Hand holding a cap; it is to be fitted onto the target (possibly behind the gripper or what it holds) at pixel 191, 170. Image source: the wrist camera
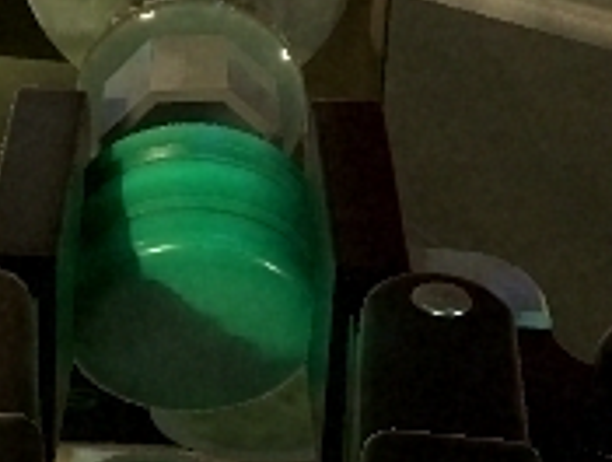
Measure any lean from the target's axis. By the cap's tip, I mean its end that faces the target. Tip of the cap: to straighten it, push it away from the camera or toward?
Away
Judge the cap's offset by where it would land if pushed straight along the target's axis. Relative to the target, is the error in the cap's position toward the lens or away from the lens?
Away from the lens
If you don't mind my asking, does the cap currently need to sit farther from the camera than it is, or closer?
closer
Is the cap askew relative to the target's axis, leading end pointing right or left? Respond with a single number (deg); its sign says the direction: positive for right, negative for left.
0
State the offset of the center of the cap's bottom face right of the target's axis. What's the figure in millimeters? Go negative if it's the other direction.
0.0
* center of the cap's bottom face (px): x=192, y=212
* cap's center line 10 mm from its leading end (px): x=191, y=285
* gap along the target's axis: 5.4 mm
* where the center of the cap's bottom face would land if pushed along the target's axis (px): x=192, y=186
